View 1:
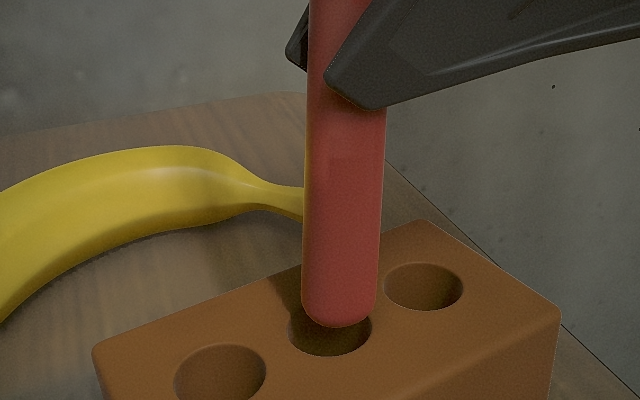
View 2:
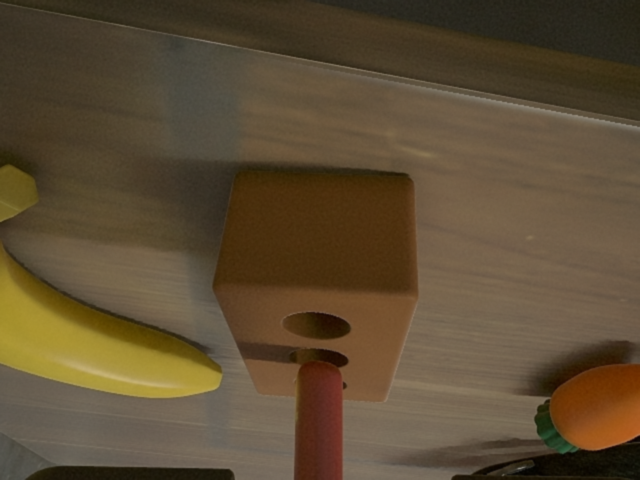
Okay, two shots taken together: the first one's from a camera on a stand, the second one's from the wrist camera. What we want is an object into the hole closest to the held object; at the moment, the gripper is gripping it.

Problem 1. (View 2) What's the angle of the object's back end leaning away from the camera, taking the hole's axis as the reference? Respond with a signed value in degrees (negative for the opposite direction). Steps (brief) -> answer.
Leading end at (319, 363)
30 mm back along its center line: (310, 459)
If it were straight, that would be at (312, 460)
The difference has a component of 1.1 px toward the camera
At about 0.61 px/mm, that's 1.1 / 0.61 = 1.8 mm
Its back end leans asin(1.8 / 30) = 3° that way, so its leading end points away from the camera
Final answer: -3

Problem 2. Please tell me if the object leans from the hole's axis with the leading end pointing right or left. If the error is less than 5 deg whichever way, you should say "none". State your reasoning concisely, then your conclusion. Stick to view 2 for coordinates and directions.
Leading end at (319, 363)
30 mm back along its center line: (310, 459)
If it were straight, that would be at (312, 460)
The difference has a component of 2.1 px left
At about 3.36 px/mm, that's 2.1 / 3.36 = 0.6 mm
Its back end leans asin(0.6 / 30) = 1° that way, so its leading end points right
Final answer: none

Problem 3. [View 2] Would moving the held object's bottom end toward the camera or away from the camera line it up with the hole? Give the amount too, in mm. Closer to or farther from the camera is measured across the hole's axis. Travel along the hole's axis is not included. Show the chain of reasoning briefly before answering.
View 2: leading end at (319, 363), hole at (318, 359)
View 1: leading end at (337, 317), hole at (328, 326)
Let g be the gap along the axis, d the offset away from view 2's camera, and s the offset to the right in view 2
s ≈ 0.5 mm
In view 2 it looks 1.4 mm out along the axis: 0.94 g + 0.34 d = 1.4
In view 1 it looks 2.1 mm across the axis (right is positive): -0.89 d + 0.46 s = 2.1
Solving: g = 2.2 mm, d = -2.1 mm
Final answer: away, 2.1 mm
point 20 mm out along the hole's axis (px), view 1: (325, 256)
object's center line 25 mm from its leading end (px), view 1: (338, 223)
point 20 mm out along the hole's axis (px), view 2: (313, 420)
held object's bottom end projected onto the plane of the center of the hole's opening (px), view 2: (319, 357)
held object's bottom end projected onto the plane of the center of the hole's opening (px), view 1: (337, 324)
